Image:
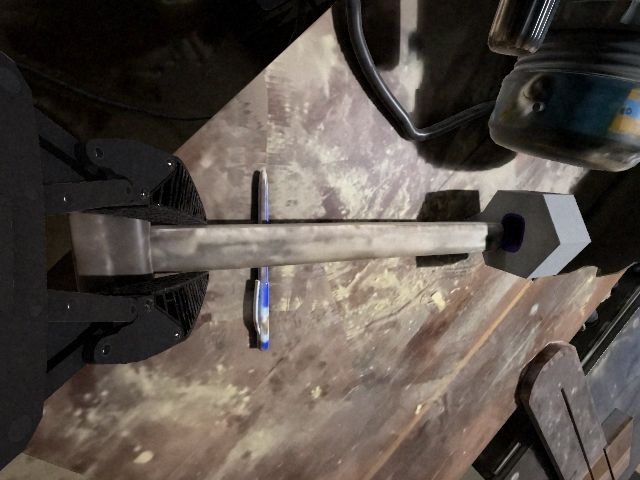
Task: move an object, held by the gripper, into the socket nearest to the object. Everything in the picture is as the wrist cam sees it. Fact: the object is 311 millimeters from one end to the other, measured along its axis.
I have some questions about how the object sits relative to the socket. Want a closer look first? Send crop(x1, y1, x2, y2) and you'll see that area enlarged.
crop(360, 170, 520, 330)
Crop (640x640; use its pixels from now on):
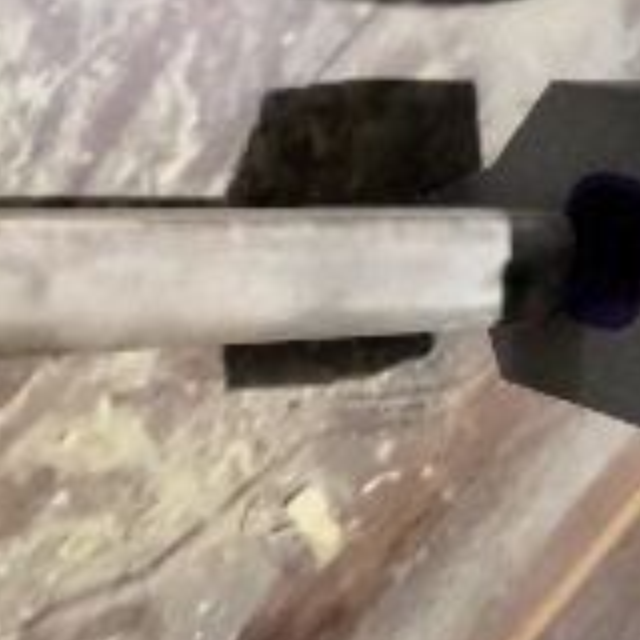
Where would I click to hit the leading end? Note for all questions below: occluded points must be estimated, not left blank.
[541, 265]
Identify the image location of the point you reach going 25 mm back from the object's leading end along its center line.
[461, 269]
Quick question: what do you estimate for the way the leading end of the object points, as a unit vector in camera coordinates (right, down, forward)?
[0.91, -0.04, 0.41]
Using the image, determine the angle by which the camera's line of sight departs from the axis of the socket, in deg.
37
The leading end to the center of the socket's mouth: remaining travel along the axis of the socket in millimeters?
3.5 mm
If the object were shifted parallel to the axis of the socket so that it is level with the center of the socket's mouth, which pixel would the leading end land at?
[552, 264]
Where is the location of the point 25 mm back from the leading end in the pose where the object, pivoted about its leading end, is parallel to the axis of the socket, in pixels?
[459, 270]
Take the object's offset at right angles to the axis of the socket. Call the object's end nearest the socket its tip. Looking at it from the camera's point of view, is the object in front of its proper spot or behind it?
behind
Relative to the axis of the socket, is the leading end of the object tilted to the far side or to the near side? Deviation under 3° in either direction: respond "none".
none
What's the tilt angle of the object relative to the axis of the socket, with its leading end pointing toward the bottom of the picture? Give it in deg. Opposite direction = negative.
+1
